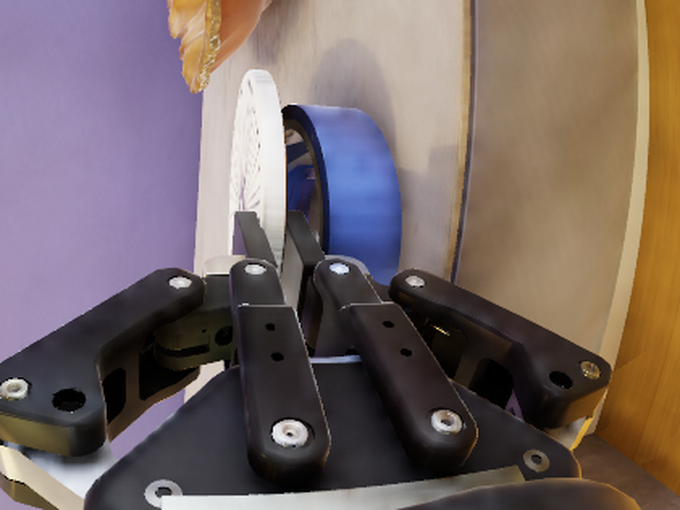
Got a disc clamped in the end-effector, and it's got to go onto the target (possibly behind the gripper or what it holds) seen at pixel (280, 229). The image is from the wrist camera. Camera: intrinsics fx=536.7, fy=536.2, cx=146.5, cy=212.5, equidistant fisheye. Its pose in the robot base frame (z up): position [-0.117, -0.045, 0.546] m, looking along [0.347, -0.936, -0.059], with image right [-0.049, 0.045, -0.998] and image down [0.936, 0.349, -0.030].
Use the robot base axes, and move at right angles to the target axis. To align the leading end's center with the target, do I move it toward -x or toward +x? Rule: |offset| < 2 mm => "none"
+x
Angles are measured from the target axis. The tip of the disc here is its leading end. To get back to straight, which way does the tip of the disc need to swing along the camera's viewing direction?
Away from the camera
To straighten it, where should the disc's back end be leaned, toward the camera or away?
It should be leaned toward the camera.
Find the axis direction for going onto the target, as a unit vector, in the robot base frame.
[0.00, 0.00, -1.00]
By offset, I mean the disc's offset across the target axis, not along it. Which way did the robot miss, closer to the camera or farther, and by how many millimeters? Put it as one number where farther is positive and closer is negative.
+3.9 mm
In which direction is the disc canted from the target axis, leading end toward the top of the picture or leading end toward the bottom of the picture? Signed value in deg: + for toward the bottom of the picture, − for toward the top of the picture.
0.1
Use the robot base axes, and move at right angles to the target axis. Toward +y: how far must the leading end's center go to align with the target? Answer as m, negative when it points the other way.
0.0065
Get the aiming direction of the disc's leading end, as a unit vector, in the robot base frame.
[-0.04, 0.11, -0.99]
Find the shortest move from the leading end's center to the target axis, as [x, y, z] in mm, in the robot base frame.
[6.3, 6.5, 0.0]
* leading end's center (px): (261,207)
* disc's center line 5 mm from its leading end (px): (248,206)
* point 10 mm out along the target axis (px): (255,228)
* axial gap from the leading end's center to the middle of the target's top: 0.0066 m
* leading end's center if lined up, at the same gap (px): (263,228)
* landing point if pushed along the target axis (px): (278,207)
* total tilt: 6.8 deg
